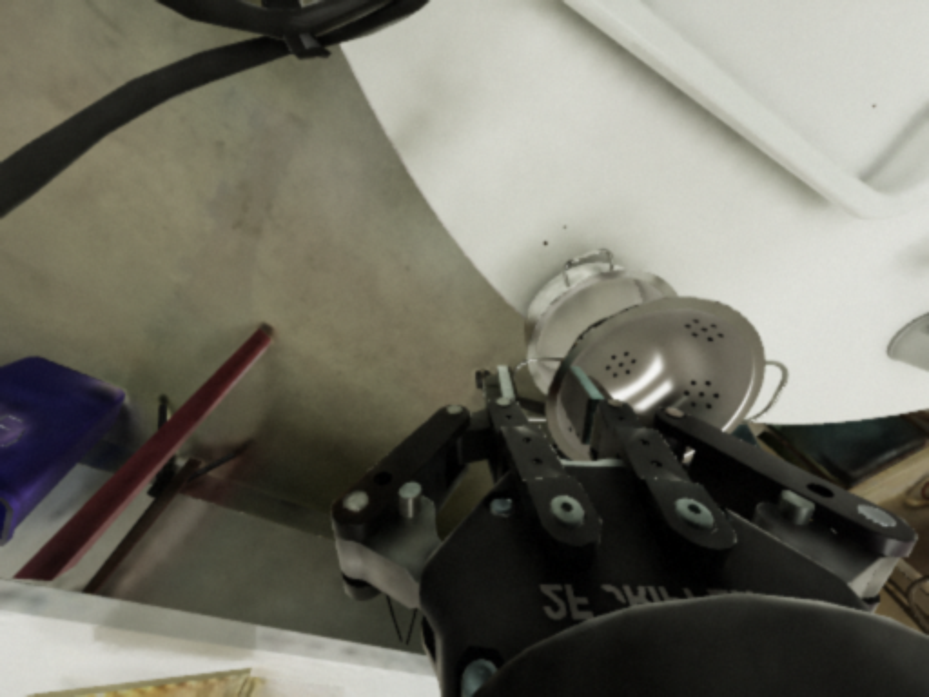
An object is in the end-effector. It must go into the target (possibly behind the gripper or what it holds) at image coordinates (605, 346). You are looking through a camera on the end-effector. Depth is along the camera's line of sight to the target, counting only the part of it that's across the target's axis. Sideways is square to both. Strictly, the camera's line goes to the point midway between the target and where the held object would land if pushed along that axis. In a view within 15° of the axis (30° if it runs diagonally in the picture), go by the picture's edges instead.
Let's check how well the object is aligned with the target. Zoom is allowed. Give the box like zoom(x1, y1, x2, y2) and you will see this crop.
zoom(440, 190, 750, 500)
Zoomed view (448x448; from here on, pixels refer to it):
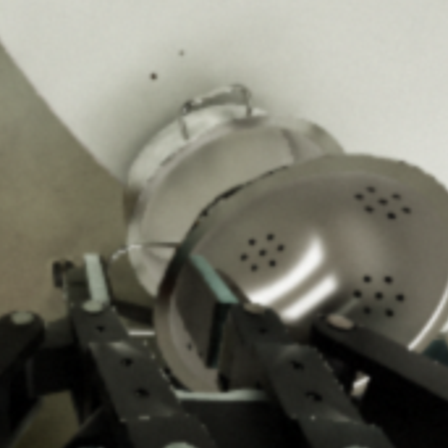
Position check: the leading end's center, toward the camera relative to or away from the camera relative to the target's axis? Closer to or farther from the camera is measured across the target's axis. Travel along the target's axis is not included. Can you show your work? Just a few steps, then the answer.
Leading end at (254, 244), target at (239, 226)
Gap along the axis ≈ 18.4 mm
Pushed straight in, it lands at (234, 221)
Its miss has a component of 7.4 px toward the camera
Scale that way ≈ 1.8 px/mm
Offset = 7.4 / 1.8 = 4.1 mm
Answer: toward
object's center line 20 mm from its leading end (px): (278, 270)
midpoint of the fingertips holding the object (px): (138, 280)
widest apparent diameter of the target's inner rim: 219 px
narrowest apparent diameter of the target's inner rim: 160 px
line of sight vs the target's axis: 41°
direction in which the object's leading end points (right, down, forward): [-0.01, -0.44, 0.90]
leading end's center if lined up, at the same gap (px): (260, 249)
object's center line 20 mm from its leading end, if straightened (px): (280, 273)
